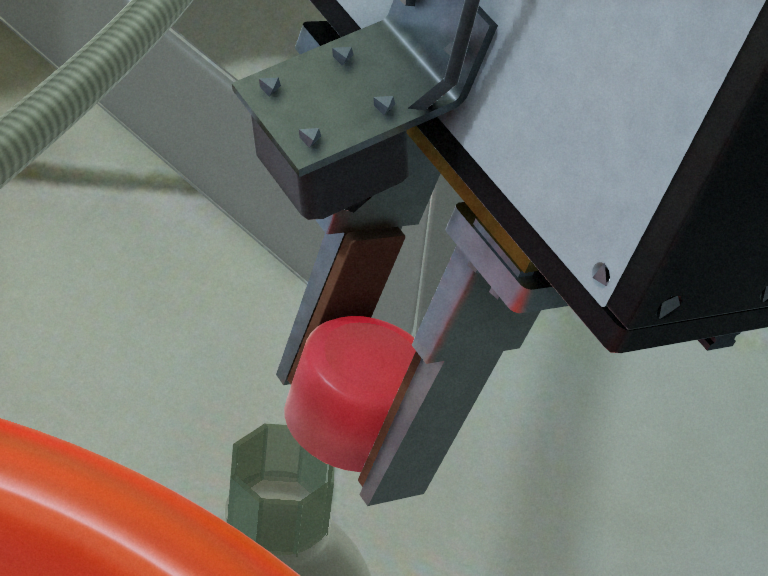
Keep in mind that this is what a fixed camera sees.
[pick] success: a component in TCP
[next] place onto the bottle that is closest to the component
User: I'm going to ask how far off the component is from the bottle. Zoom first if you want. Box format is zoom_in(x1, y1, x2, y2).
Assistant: zoom_in(90, 146, 520, 576)
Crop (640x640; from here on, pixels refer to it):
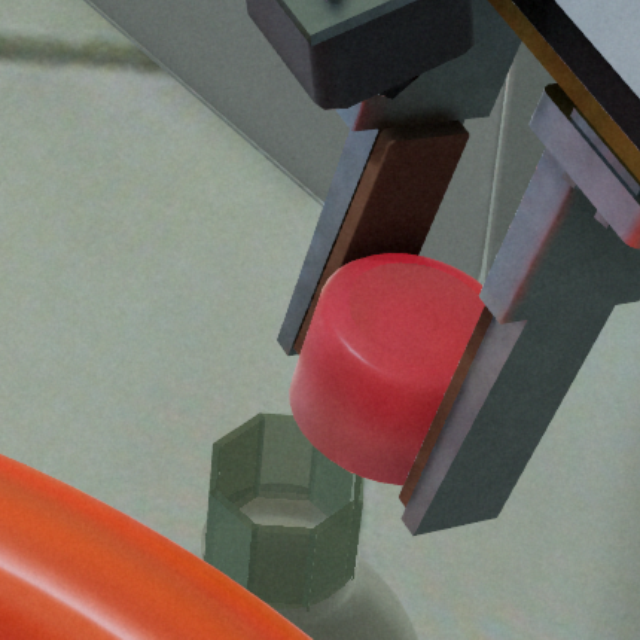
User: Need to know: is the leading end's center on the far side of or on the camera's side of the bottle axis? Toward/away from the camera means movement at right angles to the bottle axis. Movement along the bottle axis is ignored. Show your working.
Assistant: Leading end at [383, 420], bottle at [287, 473]
Gap along the axis ≈ 9.4 mm
Pushed straight on, it lands at [378, 459]
Its miss has a component of 23.9 px away from the camera
Scale that way ≈ 4.85 px/mm
Offset = 23.9 / 4.85 = 4.9 mm
Answer: far side
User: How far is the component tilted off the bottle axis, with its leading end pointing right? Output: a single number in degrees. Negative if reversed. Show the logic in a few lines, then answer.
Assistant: Leading end at [383, 420]
20 mm back along its center line: [417, 329]
If it were straight, that would be at [394, 334]
The difference has a component of 22.1 px right
At about 6.57 px/mm, that's 22.1 / 6.57 = 3.4 mm
Its top leans asin(3.4 / 20) = 10° that way, so its leading end points left
Answer: -10
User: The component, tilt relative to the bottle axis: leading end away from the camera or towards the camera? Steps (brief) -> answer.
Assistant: If it were straight, the component would be seen about 41° from end-on
It's seen about 48° from end-on
Its top leans 48 - 41 = 7° away from the camera, so its leading end points towards the camera
Answer: towards
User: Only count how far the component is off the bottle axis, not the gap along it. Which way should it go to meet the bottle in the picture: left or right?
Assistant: Left
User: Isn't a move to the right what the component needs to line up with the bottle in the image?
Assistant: No
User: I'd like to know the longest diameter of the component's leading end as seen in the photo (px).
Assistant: 193
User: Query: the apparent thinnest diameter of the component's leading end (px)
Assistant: 129
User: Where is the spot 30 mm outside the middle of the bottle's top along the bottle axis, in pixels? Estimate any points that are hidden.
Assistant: [299, 345]
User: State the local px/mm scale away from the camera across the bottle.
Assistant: 4.9
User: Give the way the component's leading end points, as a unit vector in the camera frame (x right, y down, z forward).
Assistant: [-0.27, 0.75, 0.61]
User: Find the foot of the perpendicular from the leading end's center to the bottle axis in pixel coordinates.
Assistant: [291, 434]
